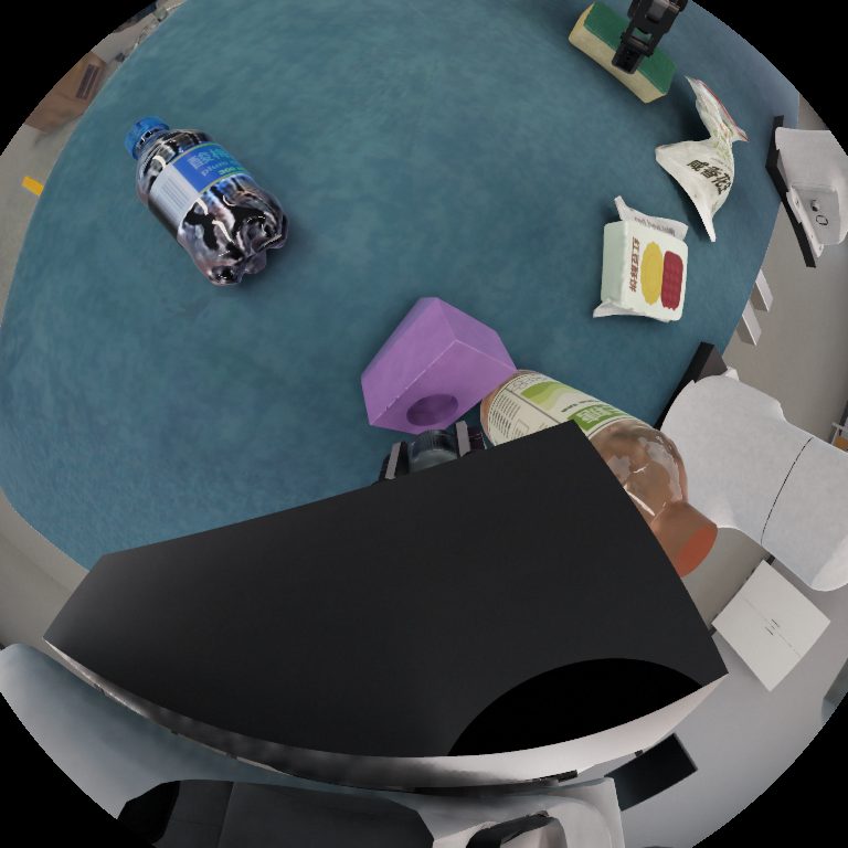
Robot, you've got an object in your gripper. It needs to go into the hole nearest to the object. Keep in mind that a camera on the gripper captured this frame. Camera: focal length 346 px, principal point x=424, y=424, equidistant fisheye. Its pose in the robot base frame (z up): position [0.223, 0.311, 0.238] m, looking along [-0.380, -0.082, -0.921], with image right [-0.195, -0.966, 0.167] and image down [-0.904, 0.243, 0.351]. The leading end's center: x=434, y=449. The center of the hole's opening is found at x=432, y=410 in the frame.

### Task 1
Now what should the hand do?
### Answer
Swing the object's back end 7 degrees right and 21 degrees away from the camera, pivoting on its leading end. Move the object 5.5 mm right and 6.9 mm toward the camera. Then slide it straight in.

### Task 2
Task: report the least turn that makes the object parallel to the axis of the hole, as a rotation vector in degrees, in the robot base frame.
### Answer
[8, -20, 6]

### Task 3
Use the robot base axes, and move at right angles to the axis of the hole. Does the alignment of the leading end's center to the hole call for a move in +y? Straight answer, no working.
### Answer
no

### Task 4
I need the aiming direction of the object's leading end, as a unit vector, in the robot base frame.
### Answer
[0.29, -0.17, -0.94]

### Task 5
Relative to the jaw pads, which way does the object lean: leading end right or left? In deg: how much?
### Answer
0 degrees

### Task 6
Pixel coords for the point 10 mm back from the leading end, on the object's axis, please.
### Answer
x=436, y=461

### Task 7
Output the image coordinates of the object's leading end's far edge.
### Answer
x=439, y=467

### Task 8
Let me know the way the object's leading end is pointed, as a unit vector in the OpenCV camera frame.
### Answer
[-0.05, -0.64, 0.77]

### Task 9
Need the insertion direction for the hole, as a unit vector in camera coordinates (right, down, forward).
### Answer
[-0.25, -0.83, 0.50]

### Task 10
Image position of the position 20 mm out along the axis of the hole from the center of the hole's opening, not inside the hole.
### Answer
x=442, y=439

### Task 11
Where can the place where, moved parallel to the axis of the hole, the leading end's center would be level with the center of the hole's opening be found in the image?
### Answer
x=425, y=419

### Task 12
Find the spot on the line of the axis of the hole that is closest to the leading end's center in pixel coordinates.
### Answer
x=442, y=441
